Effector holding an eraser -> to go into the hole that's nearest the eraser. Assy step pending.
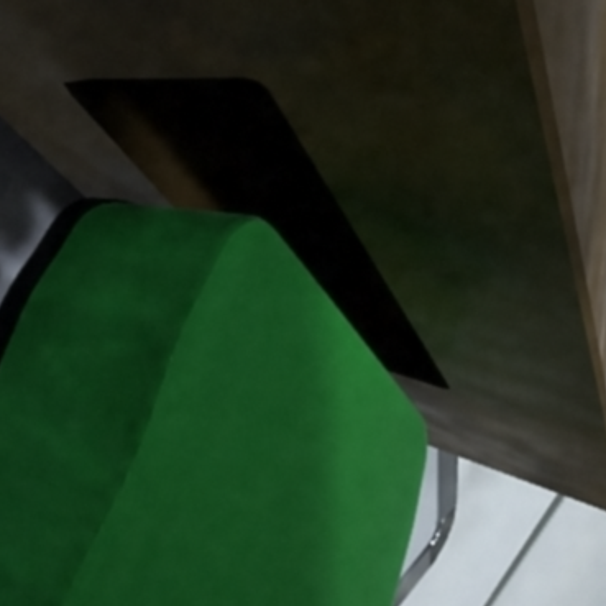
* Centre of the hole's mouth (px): (285, 258)
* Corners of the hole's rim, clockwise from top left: (49, 70), (263, 82), (452, 391), (296, 342)
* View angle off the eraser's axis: 74.5°
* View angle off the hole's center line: 71.0°
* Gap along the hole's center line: 4 mm
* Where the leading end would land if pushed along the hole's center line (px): (294, 286)
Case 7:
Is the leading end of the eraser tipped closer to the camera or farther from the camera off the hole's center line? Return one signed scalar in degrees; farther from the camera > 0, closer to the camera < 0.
0.9
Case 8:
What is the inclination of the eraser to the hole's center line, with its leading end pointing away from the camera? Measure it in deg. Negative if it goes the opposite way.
0.9
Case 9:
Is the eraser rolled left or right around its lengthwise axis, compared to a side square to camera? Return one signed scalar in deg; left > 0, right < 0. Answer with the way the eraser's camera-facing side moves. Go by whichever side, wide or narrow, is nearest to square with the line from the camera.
30.8
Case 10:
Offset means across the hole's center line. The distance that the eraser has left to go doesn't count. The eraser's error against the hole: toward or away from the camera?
Away
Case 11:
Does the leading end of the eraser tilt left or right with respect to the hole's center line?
Left
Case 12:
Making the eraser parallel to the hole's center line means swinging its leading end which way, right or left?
Right
